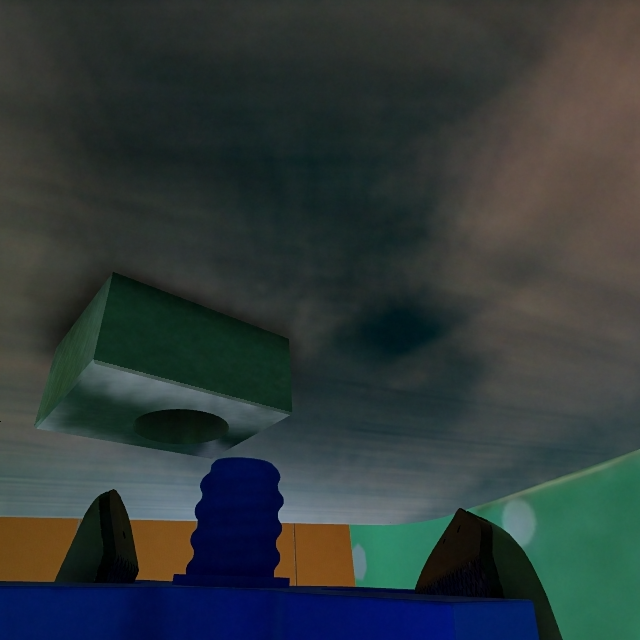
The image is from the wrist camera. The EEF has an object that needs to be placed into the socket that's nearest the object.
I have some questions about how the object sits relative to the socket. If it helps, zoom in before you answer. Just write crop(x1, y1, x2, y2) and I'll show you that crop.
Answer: crop(50, 280, 410, 640)
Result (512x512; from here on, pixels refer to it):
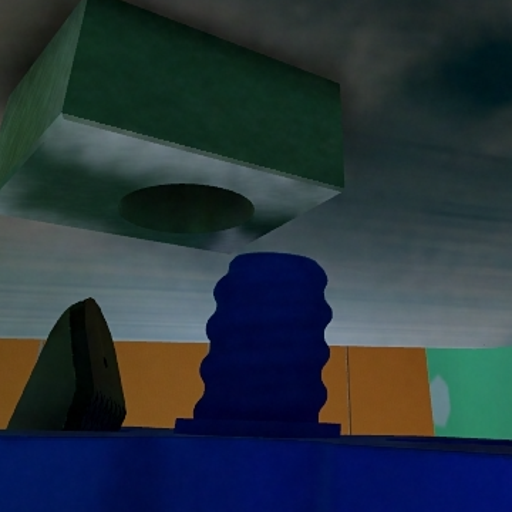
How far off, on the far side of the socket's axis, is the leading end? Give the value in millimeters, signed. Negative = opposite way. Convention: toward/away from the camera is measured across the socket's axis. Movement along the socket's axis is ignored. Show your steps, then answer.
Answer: Leading end at [278, 261], socket at [187, 210]
Gap along the axis ≈ 5.4 mm
Pushed straight in, it lands at [278, 233]
Its miss has a component of 22.9 px away from the camera
Scale that way ≈ 2.0 px/mm
Offset = 22.9 / 2.0 = 11.4 mm
Final answer: 11.4
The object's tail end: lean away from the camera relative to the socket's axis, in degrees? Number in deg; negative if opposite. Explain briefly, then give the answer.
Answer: If it were straight, the object would be seen about 72° from end-on
It's seen about 79° from end-on
Its tail end leans 79 - 72 = 7° away from the camera, so its leading end points toward the camera
Final answer: 7
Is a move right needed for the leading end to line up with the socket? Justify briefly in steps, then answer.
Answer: Leading end at [278, 261], socket at [187, 210]
Gap along the axis ≈ 5.4 mm
Pushed straight in, it lands at [278, 233]
Its miss has a component of 92.0 px right
Scale that way ≈ 5.61 px/mm
Offset = 92.0 / 5.61 = 16.4 mm
Final answer: no
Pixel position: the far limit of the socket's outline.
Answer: [189, 233]
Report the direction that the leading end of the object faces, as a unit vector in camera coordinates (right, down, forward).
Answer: [0.03, -0.87, 0.49]
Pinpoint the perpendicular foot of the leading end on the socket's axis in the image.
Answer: [184, 241]
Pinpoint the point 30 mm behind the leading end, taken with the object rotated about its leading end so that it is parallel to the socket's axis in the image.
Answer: [275, 446]
